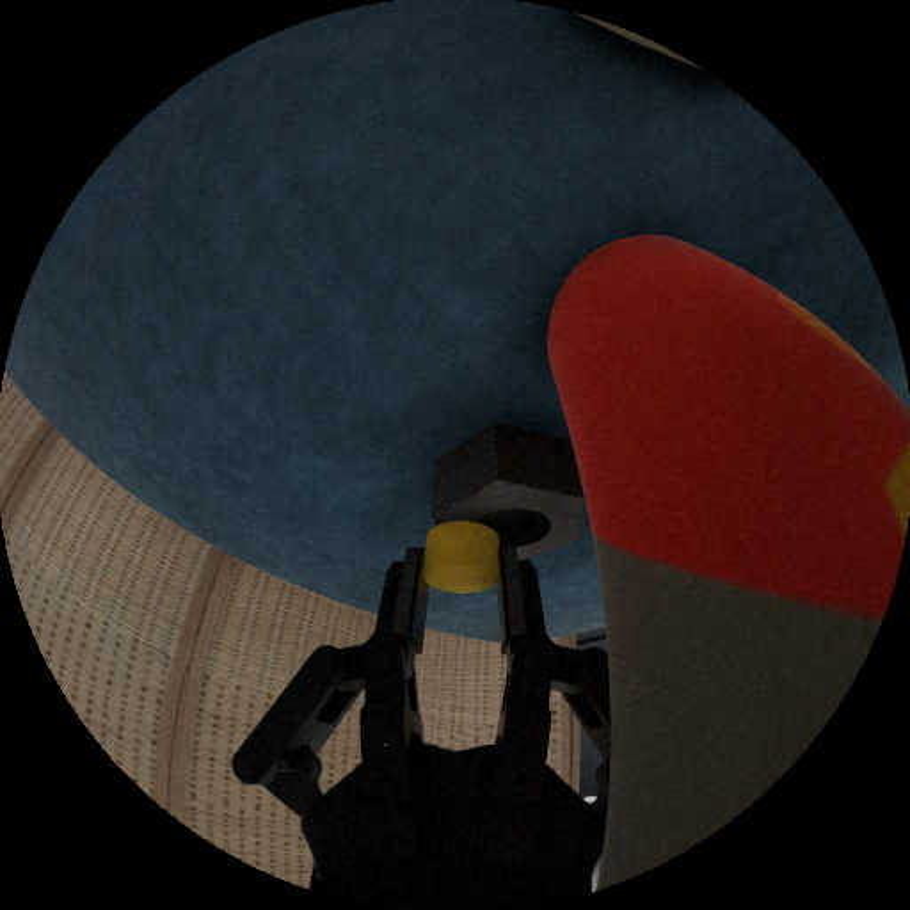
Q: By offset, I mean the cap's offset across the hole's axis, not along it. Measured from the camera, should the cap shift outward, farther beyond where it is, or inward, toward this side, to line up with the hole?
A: Inward

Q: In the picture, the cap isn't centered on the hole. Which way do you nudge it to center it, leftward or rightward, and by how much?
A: Rightward, 20 mm
